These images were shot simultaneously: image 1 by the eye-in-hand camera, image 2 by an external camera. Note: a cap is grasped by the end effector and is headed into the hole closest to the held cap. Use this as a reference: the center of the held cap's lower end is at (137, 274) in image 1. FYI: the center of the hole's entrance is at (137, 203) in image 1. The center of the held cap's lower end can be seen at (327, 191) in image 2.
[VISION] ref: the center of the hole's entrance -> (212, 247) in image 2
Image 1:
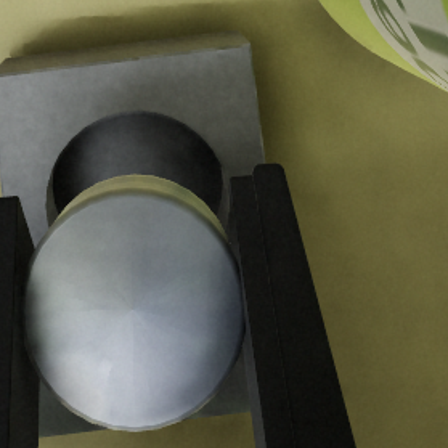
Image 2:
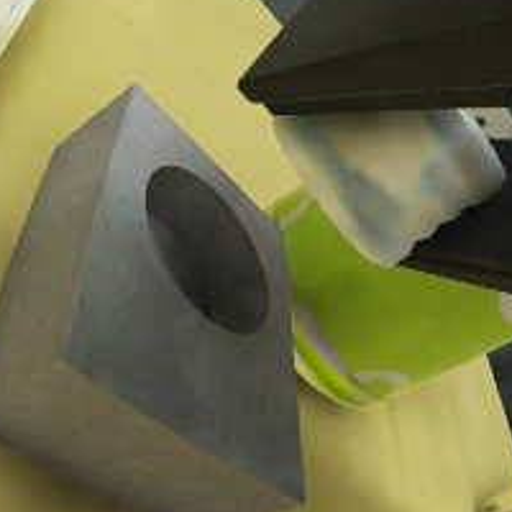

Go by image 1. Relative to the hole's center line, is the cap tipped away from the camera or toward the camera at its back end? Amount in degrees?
toward, 8.7 degrees

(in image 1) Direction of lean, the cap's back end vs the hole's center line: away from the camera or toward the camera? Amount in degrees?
toward, 8.7 degrees

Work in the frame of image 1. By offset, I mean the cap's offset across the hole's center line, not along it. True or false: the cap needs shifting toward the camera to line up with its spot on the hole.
True

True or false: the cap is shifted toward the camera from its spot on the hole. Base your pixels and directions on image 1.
False

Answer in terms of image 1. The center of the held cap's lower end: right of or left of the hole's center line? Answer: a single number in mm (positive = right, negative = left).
0.0
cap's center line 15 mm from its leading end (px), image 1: (134, 297)
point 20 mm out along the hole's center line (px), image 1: (137, 240)
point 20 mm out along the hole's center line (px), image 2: (311, 187)
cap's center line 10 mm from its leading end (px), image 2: (382, 151)
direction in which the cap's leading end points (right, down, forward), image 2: [-0.79, 0.58, 0.20]
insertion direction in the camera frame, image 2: [-0.81, 0.49, 0.32]
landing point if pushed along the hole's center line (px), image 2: (209, 262)
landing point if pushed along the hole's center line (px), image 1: (137, 227)
